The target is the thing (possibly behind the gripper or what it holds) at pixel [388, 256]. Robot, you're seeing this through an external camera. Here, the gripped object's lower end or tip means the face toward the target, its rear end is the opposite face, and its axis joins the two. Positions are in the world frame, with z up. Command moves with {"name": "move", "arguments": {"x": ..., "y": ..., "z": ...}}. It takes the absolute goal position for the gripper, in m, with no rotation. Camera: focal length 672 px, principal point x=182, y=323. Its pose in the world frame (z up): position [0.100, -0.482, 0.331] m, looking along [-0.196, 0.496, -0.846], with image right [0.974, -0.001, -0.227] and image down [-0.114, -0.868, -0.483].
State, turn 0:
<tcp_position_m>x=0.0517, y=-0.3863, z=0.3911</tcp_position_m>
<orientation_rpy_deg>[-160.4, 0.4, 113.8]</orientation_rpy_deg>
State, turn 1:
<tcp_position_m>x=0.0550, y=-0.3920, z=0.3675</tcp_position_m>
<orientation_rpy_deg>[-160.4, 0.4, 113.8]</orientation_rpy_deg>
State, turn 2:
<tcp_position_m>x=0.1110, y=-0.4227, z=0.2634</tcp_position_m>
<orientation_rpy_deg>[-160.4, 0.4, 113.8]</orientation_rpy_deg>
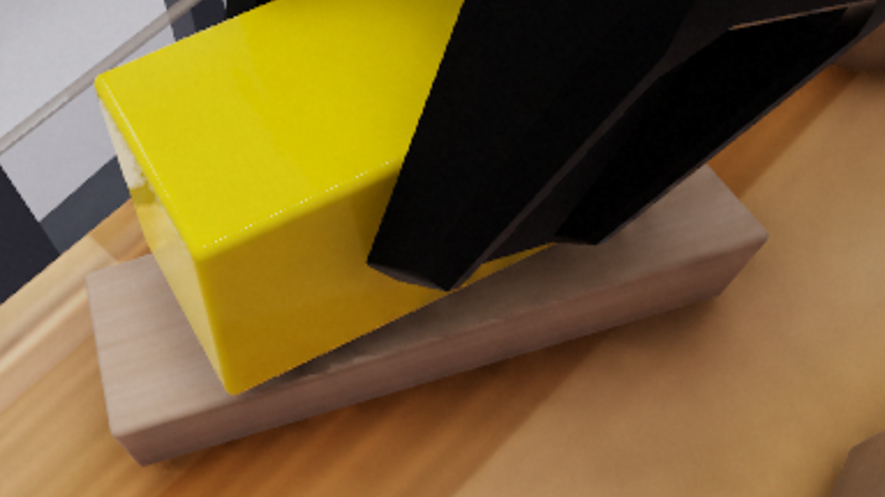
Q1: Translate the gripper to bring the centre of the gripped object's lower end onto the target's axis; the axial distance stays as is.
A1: {"name": "move", "arguments": {"x": 0.1115, "y": -0.4265, "z": 0.2634}}
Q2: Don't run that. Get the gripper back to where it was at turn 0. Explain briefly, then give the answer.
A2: Now at x=0.1110, y=-0.4227, z=0.2634
Move by x=-0.0593, y=0.0364, z=0.1277
x: 0.1110 - 0.0593 = 0.0517
y: -0.4227 + 0.0364 = -0.3863
z: 0.2634 + 0.1277 = 0.3911
Final answer: {"name": "move", "arguments": {"x": 0.0517, "y": -0.3863, "z": 0.3911}}
